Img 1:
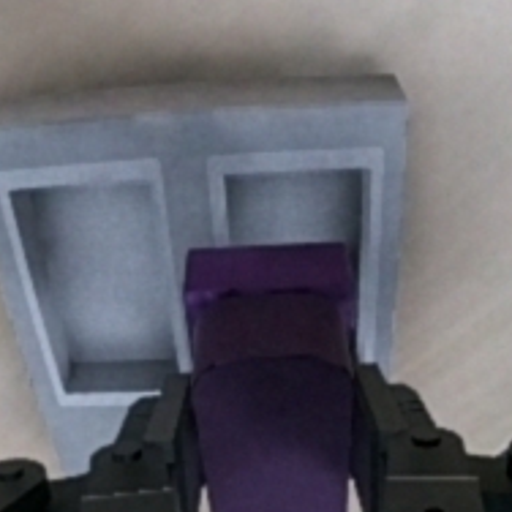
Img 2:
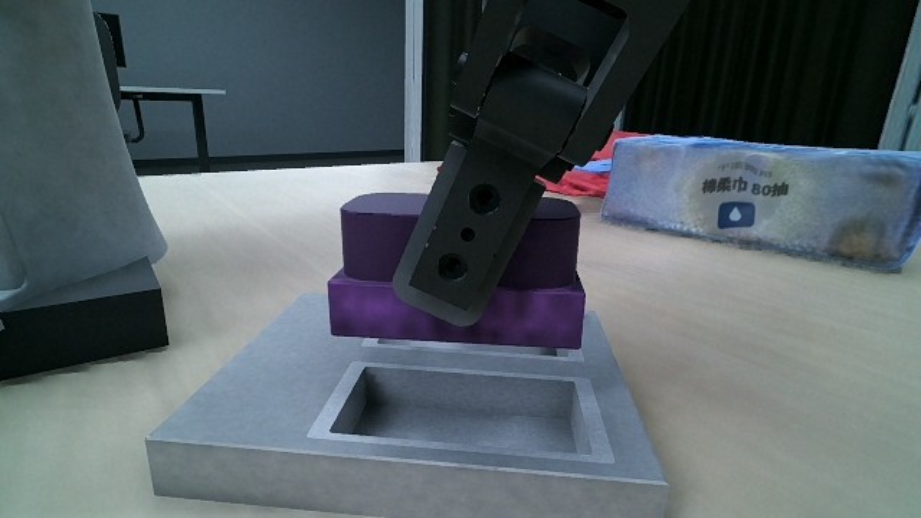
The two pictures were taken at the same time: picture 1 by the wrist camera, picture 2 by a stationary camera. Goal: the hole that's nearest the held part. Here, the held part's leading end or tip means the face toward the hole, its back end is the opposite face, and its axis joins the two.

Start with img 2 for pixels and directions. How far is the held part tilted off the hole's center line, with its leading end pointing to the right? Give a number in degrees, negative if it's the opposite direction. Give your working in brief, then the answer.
Leading end at (459, 317)
10 mm back along its center line: (459, 284)
If it were straight, that would be at (460, 284)
The difference has a component of 0.8 px to the left
At about 3.68 px/mm, that's 0.8 / 3.68 = 0.2 mm
Its back end leans asin(0.2 / 10) = 1° that way, so its leading end points to the right
Answer: 1

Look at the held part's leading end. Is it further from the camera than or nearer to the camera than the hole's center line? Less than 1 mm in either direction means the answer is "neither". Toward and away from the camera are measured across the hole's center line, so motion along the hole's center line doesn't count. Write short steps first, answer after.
Img 2: leading end at (459, 317), hole at (463, 404)
Img 1: leading end at (271, 359), hole at (298, 288)
Let g be the gap along the axis, d the offset away from img 2's camera, and s the offset to the right in img 2
s ≈ -2.2 mm
In img 2 it looks 23.1 mm out along the axis: 0.84 g + 0.55 d = 23.1
In img 1 it looks -7.7 mm across the axis (right is positive): -1.0 d - 0.01 s = -7.7
Solving: g = 22.4 mm, d = 7.7 mm
Answer: Further

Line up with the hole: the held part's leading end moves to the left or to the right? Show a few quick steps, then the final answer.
Leading end at (459, 317), hole at (463, 404)
Gap along the axis ≈ 22.5 mm
Pushed straight in, it lands at (456, 389)
Its miss has a component of 7.7 px to the left
Scale that way ≈ 3.53 px/mm
Offset = 7.7 / 3.53 = 2.2 mm
Answer: Right

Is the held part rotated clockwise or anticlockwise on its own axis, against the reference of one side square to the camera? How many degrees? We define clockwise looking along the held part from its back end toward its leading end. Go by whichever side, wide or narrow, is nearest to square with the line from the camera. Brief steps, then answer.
Across its leading end, its midline runs from (348, 312) to (573, 323)
Square to the camera, that would run from (346, 316) to (572, 319)
So it's rolled about 5° clockwise
Answer: Clockwise, 5°
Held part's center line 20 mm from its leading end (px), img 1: (274, 425)
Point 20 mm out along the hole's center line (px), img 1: (304, 341)
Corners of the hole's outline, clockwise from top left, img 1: (219, 174), (371, 167), (363, 381), (238, 388)
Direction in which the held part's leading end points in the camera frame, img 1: [-0.06, -0.61, 0.79]
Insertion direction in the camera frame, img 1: [-0.05, -0.59, 0.80]
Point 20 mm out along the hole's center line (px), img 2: (466, 338)
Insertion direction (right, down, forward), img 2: [-0.03, 0.95, 0.30]
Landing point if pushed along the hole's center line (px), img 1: (268, 299)

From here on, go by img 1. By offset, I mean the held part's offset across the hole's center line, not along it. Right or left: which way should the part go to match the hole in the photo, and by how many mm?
Right, 7.6 mm

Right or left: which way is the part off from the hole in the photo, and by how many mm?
Left, 7.6 mm
